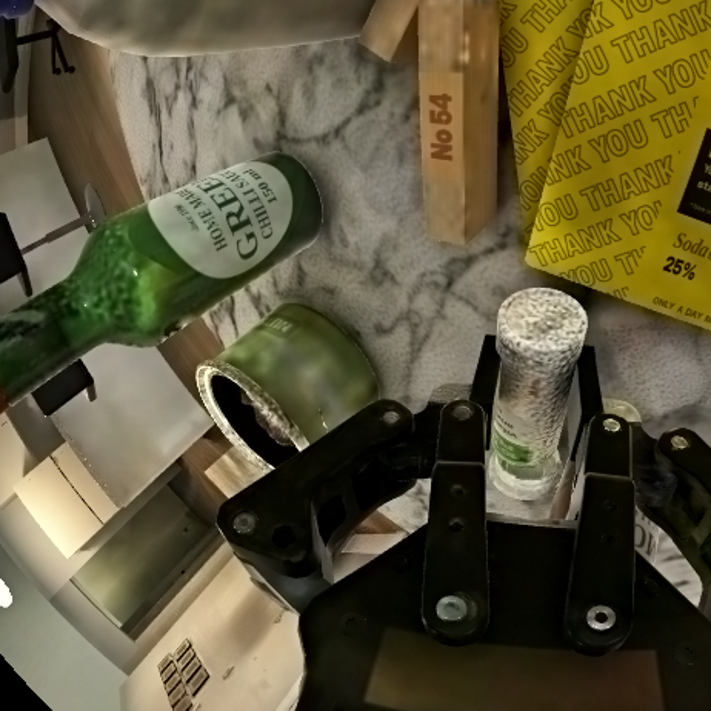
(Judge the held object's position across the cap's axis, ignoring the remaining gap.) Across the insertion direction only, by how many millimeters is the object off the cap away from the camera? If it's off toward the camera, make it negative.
+2.6 mm

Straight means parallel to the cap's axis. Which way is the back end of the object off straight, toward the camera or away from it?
Toward the camera, by 10.6°.

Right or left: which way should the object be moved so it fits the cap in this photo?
right
